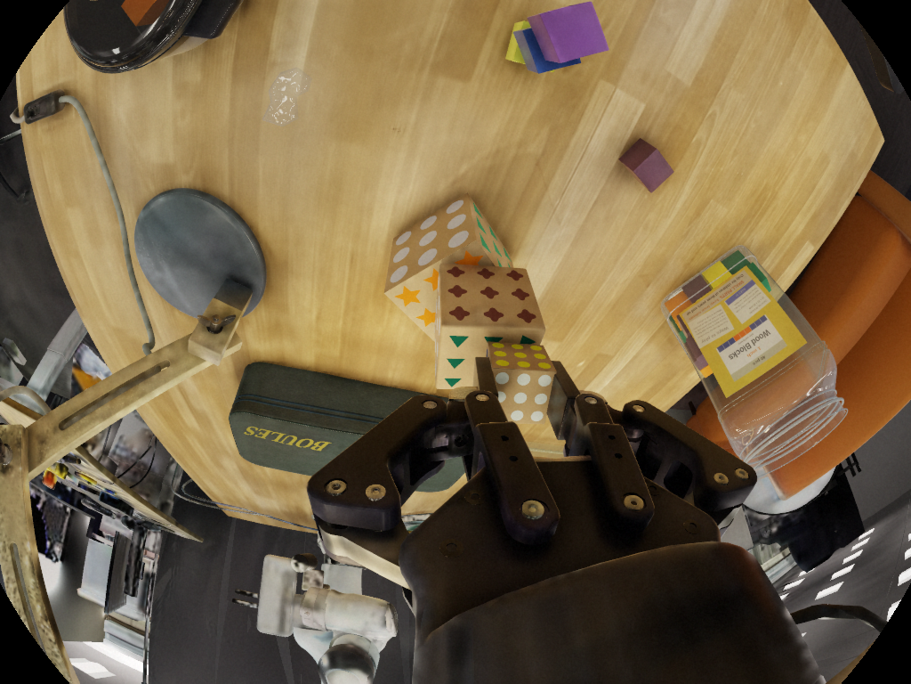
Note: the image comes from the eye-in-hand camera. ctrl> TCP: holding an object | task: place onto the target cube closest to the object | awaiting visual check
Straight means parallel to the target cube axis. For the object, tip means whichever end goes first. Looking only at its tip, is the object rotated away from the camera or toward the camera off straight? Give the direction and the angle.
Away from the camera, 24°
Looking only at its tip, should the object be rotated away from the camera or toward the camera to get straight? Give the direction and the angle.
Toward the camera, 24°
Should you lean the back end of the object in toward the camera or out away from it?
away
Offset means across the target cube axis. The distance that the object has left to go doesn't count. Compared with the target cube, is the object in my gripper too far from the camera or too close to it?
It's too close to the camera.
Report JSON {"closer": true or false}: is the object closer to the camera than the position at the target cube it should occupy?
{"closer": true}
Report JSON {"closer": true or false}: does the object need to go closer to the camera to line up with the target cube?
{"closer": false}
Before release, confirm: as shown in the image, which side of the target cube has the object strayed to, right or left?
Right
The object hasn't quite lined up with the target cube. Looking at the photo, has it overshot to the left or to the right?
It has overshot to the right.
